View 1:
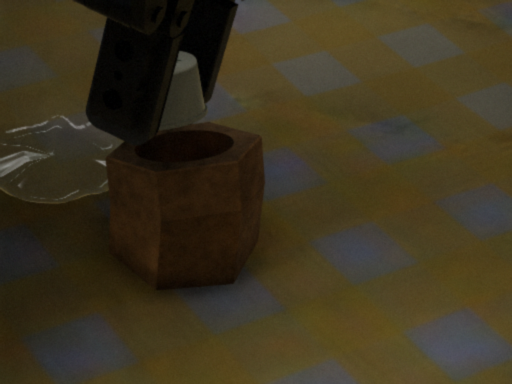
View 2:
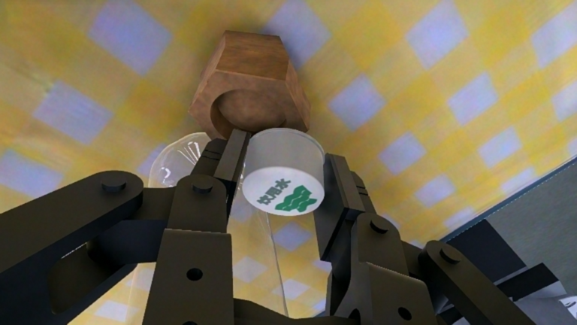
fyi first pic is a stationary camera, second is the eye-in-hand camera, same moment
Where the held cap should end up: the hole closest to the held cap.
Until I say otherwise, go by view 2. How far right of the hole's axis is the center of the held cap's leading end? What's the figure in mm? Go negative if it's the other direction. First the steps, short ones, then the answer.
Leading end at [284, 156], hole at [248, 121]
Gap along the axis ≈ 15.4 mm
Pushed straight in, it lands at [288, 129]
Its miss has a component of 40.6 px right
Scale that way ≈ 2.36 px/mm
Offset = 40.6 / 2.36 = 17.2 mm
Answer: 17.2
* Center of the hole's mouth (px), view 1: [184, 145]
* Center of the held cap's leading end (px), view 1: [158, 116]
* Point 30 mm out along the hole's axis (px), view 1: [176, 56]
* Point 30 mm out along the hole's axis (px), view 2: [234, 177]
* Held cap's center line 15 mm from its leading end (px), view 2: [280, 187]
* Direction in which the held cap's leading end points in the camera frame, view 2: [0.09, -0.77, 0.63]
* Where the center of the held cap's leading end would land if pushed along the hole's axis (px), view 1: [162, 162]
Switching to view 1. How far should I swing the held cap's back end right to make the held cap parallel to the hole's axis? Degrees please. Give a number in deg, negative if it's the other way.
1
